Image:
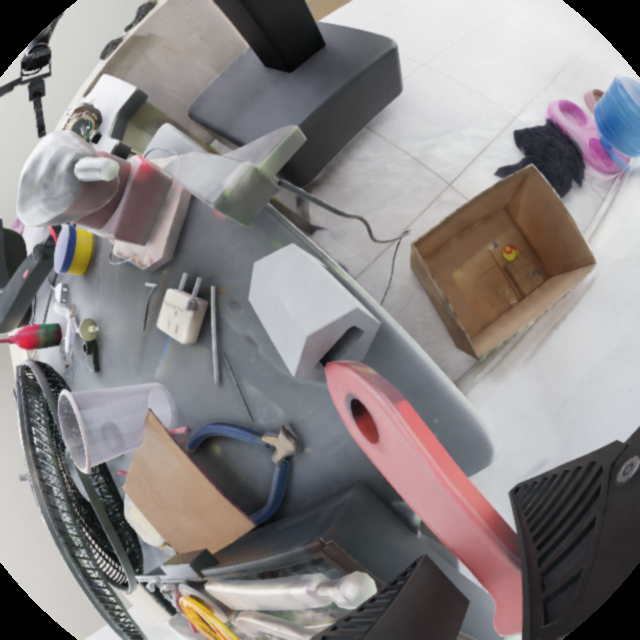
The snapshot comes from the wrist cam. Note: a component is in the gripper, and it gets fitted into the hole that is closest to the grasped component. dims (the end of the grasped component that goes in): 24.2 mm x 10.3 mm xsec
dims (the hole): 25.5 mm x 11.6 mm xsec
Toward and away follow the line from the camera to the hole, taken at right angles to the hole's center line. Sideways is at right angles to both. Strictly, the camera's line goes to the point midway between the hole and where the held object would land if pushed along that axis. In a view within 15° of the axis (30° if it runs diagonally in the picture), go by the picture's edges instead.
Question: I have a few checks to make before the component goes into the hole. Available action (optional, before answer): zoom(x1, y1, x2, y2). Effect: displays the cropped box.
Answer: zoom(250, 240, 490, 480)
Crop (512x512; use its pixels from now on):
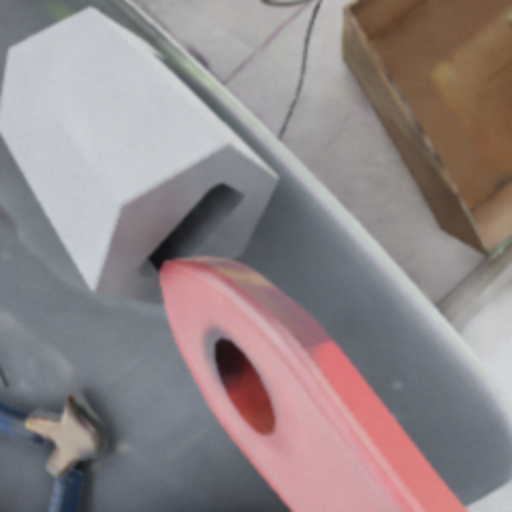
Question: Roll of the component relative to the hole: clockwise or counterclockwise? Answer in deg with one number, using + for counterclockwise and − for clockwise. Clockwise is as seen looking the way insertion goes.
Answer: +22
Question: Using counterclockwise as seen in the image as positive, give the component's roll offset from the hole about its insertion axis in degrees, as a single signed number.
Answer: 22
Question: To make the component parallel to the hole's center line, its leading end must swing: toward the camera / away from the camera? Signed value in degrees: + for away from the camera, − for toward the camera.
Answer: -4
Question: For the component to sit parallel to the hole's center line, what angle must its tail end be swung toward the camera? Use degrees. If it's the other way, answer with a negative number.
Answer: -4
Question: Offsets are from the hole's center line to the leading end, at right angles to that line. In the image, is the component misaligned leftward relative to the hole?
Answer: Yes
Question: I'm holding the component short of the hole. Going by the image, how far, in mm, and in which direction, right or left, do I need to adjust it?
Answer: 6 mm, right
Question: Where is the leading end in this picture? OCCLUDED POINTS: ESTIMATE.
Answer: (177, 263)
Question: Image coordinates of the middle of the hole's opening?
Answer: (190, 234)
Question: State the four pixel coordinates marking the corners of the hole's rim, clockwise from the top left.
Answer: (218, 179), (246, 195), (165, 282), (132, 273)
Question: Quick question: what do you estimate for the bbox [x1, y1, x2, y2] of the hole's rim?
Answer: [132, 179, 246, 282]
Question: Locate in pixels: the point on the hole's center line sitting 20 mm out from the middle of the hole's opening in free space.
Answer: (248, 307)
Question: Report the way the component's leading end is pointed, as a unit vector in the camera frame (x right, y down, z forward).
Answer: [-0.49, -0.56, 0.67]
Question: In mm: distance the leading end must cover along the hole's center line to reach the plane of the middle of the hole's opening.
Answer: 3 mm
